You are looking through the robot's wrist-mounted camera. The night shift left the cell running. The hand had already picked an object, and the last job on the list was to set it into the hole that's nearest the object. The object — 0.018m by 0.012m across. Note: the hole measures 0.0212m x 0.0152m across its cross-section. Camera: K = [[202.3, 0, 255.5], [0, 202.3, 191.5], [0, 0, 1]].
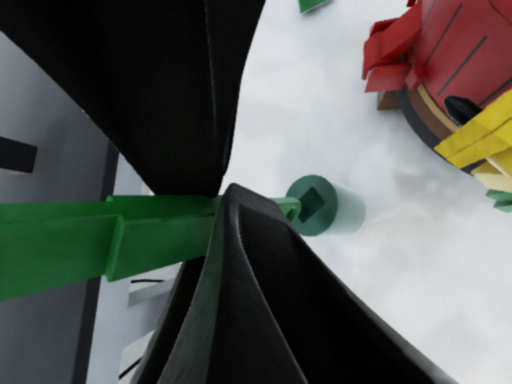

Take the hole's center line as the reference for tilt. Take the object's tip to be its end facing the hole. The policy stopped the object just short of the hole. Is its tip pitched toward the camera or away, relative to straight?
Its tip is pitched away from the camera.
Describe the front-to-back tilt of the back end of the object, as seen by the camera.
Leaning toward the camera
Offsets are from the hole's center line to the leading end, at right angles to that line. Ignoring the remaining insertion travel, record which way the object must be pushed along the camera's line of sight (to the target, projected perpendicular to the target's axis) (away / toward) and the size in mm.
Away, 1 mm
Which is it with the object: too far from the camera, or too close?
Too close to the camera, 1 mm.
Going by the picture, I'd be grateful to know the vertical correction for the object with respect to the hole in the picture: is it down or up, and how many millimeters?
Up, 6 mm
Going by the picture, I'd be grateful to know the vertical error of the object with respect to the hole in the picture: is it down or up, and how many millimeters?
Down, 6 mm
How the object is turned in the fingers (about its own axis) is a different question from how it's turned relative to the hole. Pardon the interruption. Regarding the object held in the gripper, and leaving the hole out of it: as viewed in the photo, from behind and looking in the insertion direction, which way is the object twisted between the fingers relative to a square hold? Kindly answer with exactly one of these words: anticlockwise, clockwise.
anticlockwise
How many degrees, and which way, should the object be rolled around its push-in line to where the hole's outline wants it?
17° clockwise.
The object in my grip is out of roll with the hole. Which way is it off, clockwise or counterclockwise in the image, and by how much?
Counterclockwise, by 17°.
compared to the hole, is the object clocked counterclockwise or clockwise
counterclockwise
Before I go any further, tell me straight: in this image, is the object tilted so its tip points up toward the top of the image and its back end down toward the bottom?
Yes
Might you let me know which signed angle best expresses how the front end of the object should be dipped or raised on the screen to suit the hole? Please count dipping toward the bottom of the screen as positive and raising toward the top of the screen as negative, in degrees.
+8°
